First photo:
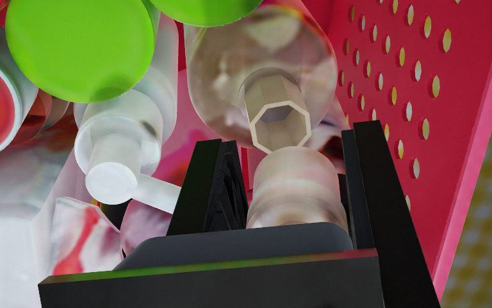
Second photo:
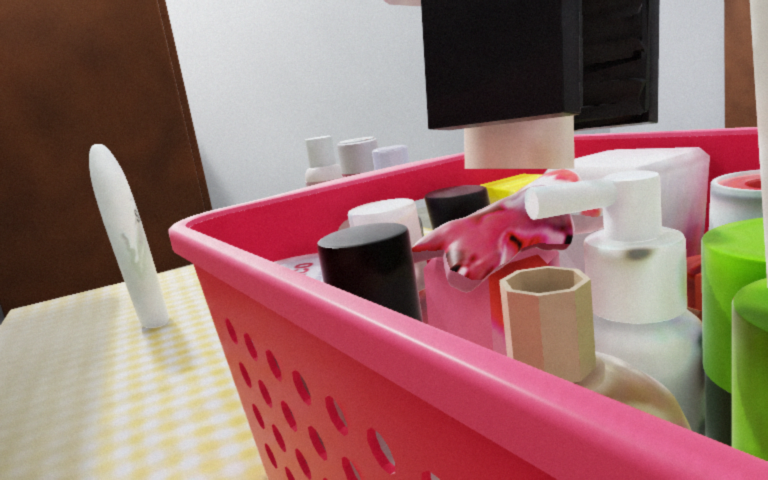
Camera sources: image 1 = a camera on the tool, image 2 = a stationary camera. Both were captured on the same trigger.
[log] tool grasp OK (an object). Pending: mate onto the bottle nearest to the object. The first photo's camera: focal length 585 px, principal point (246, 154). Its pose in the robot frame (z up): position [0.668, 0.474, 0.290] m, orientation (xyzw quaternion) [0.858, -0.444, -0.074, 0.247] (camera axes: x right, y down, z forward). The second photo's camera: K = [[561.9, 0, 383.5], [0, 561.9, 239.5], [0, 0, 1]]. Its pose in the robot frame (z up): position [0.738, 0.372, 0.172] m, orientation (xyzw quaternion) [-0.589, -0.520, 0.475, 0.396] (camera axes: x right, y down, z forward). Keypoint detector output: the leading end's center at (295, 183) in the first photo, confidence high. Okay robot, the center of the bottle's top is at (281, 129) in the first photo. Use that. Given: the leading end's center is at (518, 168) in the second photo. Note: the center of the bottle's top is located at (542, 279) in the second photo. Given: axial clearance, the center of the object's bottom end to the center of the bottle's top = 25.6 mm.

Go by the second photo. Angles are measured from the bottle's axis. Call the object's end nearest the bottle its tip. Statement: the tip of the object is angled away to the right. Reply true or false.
false

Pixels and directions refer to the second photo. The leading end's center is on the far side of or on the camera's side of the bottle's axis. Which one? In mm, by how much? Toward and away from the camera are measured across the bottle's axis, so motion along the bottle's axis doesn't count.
2.0 mm to the far side

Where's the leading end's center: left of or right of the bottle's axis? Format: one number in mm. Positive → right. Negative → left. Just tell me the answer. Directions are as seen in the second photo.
-3.2

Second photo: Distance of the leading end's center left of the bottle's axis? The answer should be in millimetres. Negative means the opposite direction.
3.2

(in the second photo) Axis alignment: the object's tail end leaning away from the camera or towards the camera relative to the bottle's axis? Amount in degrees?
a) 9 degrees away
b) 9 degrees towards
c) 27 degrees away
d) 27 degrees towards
a

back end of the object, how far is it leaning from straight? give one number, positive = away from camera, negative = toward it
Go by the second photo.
+9°

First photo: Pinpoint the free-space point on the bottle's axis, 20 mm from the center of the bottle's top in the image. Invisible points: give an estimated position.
(291, 161)

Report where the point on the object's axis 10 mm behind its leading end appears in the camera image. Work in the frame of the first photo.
(295, 203)

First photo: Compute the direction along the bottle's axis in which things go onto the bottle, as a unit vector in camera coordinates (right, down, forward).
[-0.09, -0.49, 0.87]

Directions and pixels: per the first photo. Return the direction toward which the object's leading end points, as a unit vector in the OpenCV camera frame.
[0.10, -0.49, 0.86]

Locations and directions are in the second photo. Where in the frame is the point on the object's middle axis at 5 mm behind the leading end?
(519, 145)

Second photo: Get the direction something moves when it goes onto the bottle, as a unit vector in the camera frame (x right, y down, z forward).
[0.15, 0.96, 0.23]

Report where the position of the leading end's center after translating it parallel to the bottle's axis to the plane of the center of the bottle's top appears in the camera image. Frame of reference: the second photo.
(528, 277)

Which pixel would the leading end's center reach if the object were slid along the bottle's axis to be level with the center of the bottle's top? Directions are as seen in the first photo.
(282, 140)

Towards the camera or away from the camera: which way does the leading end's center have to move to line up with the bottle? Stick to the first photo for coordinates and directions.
towards
